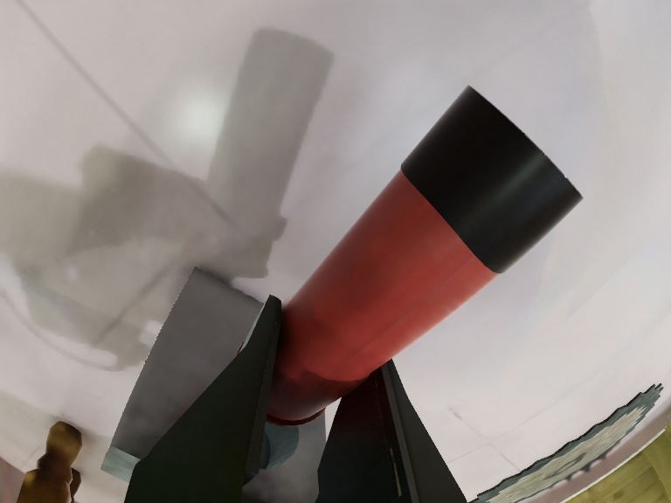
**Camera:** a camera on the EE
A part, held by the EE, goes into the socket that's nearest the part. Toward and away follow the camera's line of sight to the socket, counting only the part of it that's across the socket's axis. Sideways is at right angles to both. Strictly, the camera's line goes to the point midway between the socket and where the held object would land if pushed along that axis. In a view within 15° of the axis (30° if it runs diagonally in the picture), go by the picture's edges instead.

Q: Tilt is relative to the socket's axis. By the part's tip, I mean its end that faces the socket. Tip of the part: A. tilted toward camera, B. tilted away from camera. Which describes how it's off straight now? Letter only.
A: B
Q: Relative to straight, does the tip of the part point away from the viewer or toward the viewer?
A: away
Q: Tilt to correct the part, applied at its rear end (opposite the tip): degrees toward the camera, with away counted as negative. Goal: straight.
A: -17°
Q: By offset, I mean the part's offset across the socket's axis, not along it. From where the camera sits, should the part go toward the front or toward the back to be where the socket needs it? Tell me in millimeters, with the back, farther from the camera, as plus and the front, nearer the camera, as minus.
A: -11.1 mm
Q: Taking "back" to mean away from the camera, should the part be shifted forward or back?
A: forward
